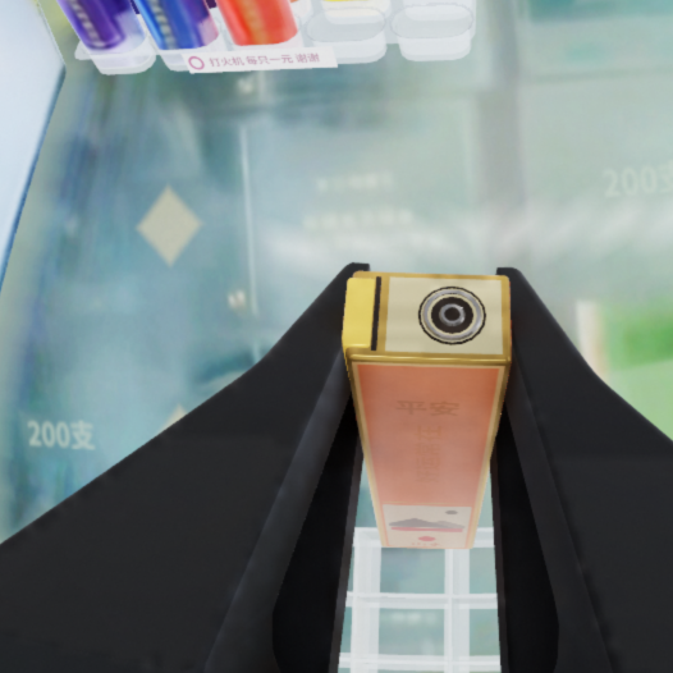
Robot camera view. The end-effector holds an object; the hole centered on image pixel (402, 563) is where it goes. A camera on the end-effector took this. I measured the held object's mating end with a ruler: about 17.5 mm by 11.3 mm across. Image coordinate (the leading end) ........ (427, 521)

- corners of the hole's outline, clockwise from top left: (359, 532), (447, 532), (448, 593), (358, 593)
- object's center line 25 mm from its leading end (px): (427, 481)
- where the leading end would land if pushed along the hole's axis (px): (434, 531)
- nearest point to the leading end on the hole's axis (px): (393, 555)
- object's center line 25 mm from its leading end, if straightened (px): (408, 495)

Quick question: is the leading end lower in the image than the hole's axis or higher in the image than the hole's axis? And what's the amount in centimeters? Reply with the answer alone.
0.68 cm higher

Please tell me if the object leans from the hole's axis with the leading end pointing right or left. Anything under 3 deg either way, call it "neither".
left

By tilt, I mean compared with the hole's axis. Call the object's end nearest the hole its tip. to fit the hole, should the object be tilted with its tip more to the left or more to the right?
right

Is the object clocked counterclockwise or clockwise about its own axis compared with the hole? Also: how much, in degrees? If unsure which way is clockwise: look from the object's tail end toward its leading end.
1 deg clockwise

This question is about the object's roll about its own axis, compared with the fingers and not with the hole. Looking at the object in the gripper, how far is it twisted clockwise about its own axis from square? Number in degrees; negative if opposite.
-1

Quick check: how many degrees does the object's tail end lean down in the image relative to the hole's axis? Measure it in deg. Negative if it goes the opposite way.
-6

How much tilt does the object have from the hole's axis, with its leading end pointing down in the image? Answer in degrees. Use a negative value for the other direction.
+6
